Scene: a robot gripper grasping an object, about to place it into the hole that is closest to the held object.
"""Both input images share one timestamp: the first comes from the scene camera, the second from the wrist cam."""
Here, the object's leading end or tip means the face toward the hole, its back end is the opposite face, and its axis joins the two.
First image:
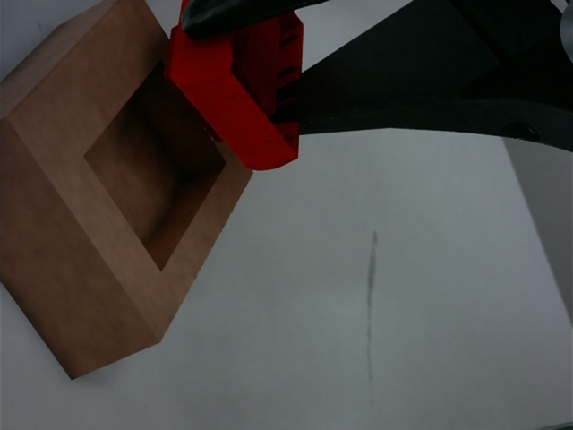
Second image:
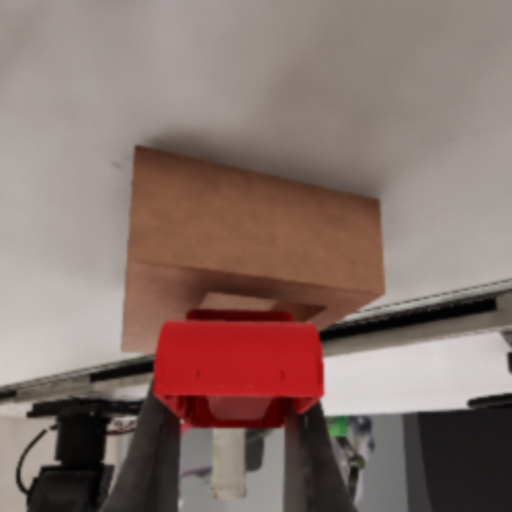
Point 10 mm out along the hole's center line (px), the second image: [238, 359]
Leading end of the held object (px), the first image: [195, 85]
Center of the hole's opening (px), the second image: [239, 330]
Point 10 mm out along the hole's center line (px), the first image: [192, 144]
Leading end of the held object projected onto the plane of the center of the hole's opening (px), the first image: [174, 96]

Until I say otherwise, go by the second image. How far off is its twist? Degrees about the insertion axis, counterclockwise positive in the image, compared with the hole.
+16

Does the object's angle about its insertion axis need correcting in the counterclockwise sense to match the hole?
No.
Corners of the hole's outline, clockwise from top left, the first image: [160, 59], [226, 162], [161, 272], [83, 156]
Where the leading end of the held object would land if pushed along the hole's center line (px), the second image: [239, 302]
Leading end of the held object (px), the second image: [239, 327]
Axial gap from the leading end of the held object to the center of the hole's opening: 7.1 mm

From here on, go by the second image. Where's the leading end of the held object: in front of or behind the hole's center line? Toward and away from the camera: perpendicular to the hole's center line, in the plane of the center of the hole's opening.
In front

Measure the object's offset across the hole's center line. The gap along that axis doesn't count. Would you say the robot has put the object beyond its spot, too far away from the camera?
No

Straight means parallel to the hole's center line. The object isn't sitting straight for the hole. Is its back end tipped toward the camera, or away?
Toward

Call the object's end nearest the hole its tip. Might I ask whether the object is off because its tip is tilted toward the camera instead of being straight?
No
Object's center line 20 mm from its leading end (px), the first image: [256, 52]
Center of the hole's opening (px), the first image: [160, 159]
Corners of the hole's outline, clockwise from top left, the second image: [208, 292], [328, 306], [258, 353], [174, 346]

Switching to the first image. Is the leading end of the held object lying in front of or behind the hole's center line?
Behind
